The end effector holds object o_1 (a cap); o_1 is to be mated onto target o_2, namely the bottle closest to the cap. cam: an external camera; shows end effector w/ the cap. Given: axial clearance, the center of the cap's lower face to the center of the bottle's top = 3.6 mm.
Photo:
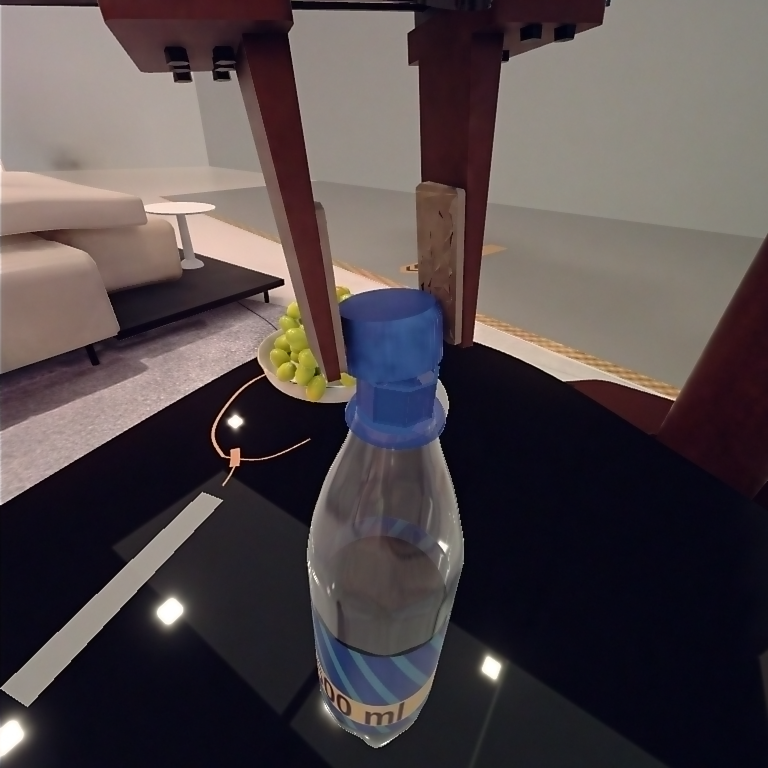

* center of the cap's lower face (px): [390, 355]
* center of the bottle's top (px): [398, 368]
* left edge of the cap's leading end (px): [339, 358]
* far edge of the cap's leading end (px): [392, 334]
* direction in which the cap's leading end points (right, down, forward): [0.09, 0.86, 0.50]
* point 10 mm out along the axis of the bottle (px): [401, 338]
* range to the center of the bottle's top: 11.5 cm
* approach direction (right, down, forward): [-0.05, 0.84, 0.54]
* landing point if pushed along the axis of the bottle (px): [389, 366]

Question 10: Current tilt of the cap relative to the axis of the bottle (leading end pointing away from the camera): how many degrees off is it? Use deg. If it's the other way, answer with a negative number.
-2

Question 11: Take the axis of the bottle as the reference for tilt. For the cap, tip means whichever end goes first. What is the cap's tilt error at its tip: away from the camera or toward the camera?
The tip is off by 2° toward the camera.

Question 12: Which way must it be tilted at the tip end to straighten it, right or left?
left

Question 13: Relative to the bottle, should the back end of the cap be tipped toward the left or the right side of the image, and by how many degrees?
Toward the right side, 8 degrees

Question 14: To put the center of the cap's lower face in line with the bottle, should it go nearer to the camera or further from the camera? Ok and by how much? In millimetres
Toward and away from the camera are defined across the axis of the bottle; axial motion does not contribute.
0.9 mm nearer

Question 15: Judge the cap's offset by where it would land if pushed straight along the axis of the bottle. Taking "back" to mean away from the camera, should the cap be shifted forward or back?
forward

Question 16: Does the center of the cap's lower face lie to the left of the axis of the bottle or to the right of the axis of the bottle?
left

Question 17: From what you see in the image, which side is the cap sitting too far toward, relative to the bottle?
The left
